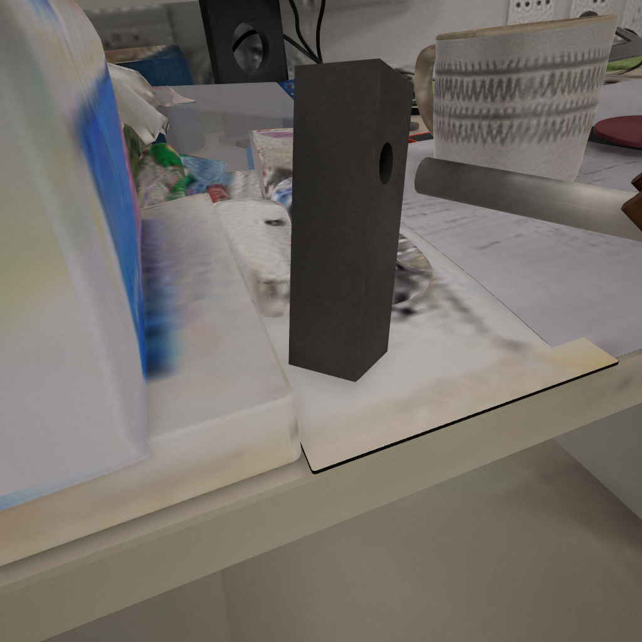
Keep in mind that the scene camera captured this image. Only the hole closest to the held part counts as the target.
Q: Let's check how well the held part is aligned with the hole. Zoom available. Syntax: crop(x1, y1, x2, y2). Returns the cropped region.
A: crop(300, 20, 590, 310)
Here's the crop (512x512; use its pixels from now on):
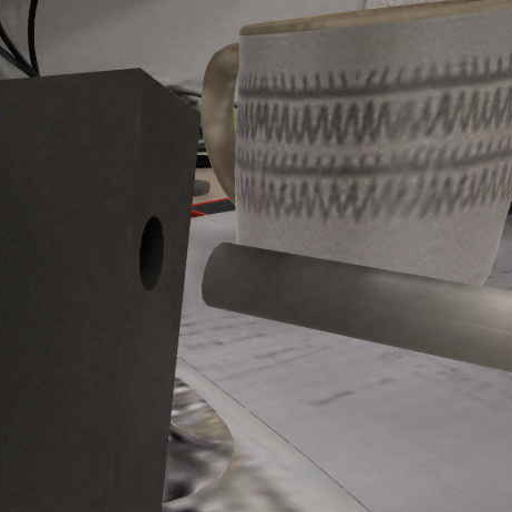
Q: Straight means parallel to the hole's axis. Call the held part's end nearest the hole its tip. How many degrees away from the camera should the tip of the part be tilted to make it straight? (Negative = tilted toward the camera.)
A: -6°
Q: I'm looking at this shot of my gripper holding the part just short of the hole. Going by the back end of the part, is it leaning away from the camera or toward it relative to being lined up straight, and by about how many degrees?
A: Toward the camera, 6°
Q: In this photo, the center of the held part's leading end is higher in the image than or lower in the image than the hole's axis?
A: lower
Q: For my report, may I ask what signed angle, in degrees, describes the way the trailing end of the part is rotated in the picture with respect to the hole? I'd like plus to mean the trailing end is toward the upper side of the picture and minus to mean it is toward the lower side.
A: -8°
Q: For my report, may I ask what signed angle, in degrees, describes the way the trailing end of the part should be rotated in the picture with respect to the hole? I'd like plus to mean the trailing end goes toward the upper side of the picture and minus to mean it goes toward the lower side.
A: +8°
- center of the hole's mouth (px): x=152, y=254
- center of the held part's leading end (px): x=212, y=273
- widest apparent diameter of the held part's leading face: 66 px
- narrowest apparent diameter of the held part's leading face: 23 px
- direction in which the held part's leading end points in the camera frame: [-0.82, -0.34, 0.46]
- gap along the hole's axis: 9.5 mm
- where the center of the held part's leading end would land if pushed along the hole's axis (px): x=150, y=271
